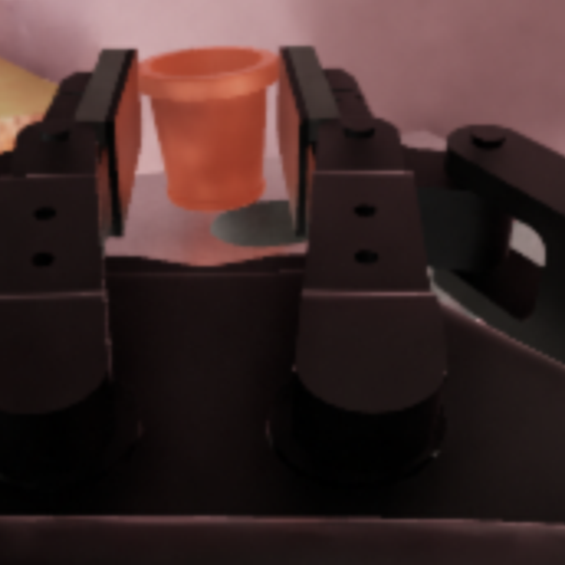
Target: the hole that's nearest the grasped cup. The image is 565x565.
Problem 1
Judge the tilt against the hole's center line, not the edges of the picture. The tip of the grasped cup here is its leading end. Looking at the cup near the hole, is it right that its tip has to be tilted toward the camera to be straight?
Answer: Yes
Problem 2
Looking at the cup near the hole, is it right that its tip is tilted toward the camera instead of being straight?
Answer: No
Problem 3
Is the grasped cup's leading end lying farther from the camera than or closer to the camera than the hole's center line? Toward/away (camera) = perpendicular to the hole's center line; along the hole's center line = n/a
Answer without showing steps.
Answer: Farther
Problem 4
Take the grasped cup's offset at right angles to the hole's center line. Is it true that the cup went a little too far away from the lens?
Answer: Yes
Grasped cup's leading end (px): (216, 192)
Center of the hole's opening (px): (274, 222)
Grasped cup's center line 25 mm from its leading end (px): (207, 82)
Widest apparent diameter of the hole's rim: 129 px
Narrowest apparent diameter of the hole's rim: 47 px
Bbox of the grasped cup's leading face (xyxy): [167, 174, 265, 213]
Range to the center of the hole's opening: 16.9 cm
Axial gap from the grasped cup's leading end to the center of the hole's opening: 6.3 mm
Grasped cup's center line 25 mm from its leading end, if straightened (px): (205, 80)
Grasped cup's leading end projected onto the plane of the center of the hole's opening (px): (219, 219)
